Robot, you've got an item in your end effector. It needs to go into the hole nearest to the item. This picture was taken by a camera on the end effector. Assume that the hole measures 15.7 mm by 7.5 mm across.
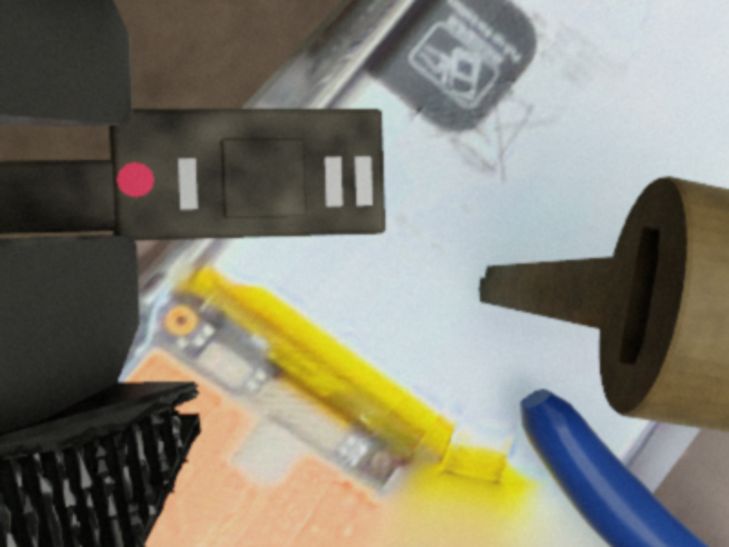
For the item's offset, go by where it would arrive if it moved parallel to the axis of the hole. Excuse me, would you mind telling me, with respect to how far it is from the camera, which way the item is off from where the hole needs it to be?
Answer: Too near the camera
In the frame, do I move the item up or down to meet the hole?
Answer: down
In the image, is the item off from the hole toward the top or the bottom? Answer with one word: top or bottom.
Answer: top
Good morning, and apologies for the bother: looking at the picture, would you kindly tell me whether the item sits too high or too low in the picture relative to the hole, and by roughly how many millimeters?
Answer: Too high, by 7.8 mm
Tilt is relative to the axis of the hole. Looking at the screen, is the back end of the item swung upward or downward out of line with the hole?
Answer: downward
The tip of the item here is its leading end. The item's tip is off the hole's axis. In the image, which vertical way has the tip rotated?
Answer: Up
